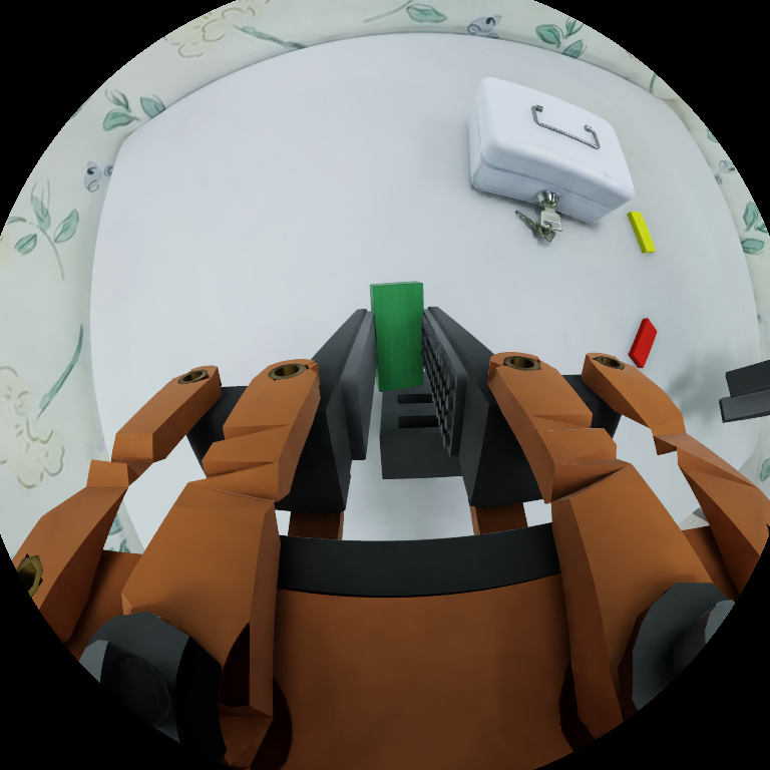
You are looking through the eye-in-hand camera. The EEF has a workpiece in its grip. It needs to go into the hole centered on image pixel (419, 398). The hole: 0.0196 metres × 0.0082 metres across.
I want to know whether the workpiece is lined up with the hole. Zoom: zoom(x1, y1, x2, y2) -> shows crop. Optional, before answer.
zoom(280, 260, 470, 450)
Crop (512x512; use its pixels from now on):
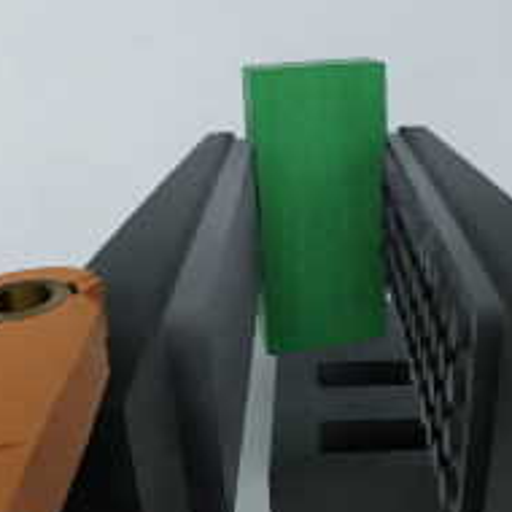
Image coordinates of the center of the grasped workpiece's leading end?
(322, 337)
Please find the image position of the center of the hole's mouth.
(375, 373)
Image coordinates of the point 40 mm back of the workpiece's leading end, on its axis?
(313, 80)
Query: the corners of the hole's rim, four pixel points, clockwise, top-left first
(316, 362), (430, 359), (437, 384), (317, 387)
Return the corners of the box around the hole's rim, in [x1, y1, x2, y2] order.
[316, 359, 437, 387]
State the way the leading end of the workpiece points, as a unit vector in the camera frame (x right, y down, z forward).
[0.05, 0.88, 0.46]
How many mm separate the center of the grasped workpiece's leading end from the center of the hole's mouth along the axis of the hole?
9 mm
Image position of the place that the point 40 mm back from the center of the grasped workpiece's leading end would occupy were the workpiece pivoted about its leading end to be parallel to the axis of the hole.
(315, 80)
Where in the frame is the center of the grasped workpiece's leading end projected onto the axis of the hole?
(376, 325)
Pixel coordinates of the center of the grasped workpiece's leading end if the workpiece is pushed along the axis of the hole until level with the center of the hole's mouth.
(323, 385)
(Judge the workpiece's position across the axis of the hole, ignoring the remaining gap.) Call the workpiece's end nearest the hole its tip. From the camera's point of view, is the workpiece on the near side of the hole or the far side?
The near side.
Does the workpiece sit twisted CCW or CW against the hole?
It sits twisted 15° CCW.
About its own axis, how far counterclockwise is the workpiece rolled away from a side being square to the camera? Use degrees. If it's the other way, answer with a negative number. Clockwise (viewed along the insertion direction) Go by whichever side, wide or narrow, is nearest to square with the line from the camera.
+15
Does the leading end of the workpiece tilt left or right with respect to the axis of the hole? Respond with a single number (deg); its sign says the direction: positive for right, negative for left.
0
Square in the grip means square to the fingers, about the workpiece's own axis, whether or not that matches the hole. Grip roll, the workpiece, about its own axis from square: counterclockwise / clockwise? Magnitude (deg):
counterclockwise, 14°
